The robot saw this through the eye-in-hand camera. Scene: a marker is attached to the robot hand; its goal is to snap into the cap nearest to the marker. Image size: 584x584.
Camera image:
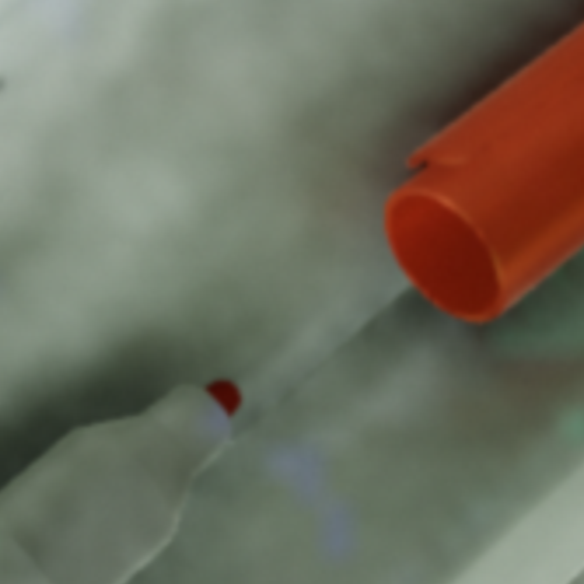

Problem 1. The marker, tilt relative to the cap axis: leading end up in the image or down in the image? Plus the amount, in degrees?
Up, 3°

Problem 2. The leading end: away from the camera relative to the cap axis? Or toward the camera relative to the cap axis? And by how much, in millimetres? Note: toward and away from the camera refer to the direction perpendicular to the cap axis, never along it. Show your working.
Leading end at (233, 388), cap at (443, 255)
Gap along the axis ≈ 25.0 mm
Pushed straight in, it lands at (418, 244)
Its miss has a component of 12.0 px away from the camera
Scale that way ≈ 5.41 px/mm
Offset = 12.0 / 5.41 = 2.2 mm
Answer: Away, 2.2 mm

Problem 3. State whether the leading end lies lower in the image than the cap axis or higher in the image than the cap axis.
Higher

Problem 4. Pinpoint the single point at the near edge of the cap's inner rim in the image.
(475, 231)

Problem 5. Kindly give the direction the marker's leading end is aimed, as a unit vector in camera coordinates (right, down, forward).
[0.73, -0.61, 0.31]

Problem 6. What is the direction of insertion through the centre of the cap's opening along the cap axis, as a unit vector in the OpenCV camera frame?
[0.78, -0.59, 0.21]

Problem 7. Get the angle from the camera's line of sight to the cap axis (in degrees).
59°

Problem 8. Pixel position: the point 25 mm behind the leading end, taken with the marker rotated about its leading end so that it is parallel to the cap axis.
(36, 541)
